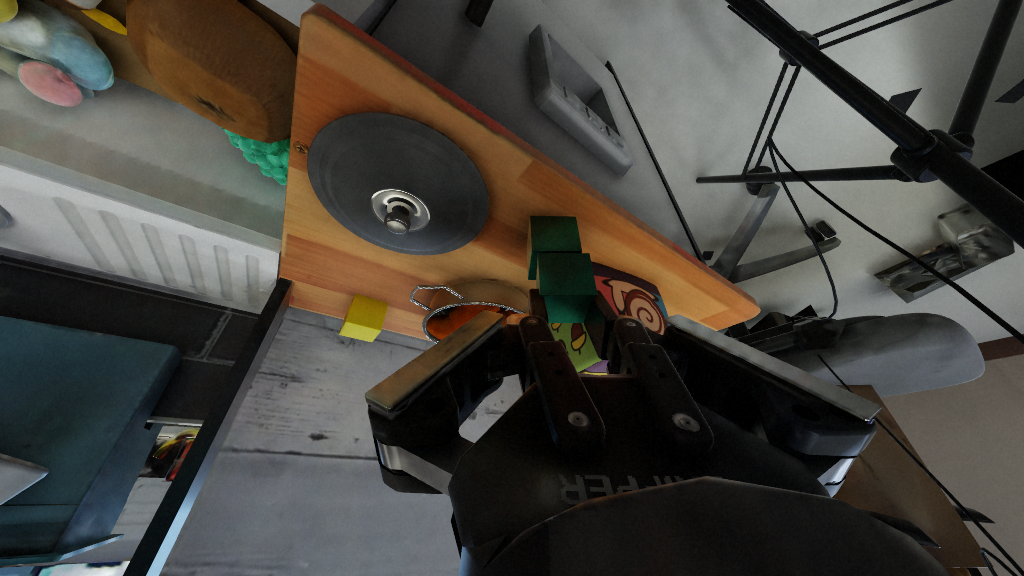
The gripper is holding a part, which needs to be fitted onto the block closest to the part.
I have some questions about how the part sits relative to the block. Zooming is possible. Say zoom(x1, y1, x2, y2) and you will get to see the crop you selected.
zoom(490, 220, 620, 350)
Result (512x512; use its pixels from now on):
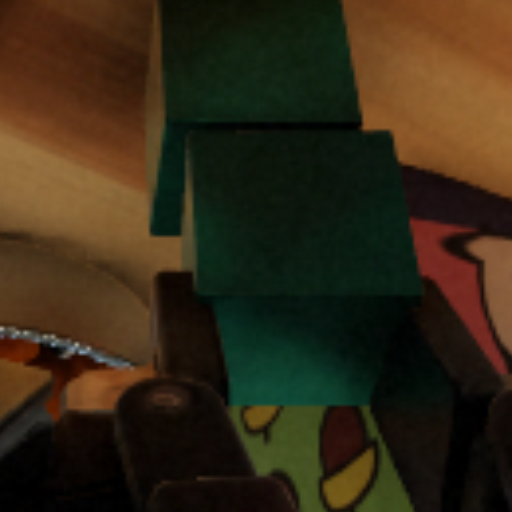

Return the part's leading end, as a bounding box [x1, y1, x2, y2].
[179, 128, 393, 251]

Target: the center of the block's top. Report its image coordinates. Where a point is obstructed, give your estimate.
(249, 184)

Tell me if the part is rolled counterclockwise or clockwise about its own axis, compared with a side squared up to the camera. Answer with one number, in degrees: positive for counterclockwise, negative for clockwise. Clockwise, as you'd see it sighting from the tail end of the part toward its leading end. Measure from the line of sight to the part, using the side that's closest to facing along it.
-11

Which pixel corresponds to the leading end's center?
(279, 194)

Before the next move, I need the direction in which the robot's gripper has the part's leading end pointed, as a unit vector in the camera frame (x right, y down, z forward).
[0.01, -0.80, 0.60]

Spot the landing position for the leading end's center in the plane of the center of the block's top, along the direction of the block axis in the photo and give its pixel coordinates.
(277, 180)

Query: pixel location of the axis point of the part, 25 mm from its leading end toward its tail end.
(295, 329)

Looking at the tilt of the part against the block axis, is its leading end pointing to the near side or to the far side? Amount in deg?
Far side, 3°

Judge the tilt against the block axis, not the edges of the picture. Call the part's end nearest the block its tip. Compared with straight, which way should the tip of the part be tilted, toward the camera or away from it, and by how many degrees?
Toward the camera, 3°

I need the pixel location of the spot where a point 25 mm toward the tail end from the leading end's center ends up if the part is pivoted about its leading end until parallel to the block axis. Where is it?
(296, 333)

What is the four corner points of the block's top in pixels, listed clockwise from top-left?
(164, 119), (365, 123), (324, 240), (148, 237)

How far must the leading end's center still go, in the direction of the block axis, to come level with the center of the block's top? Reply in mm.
3 mm
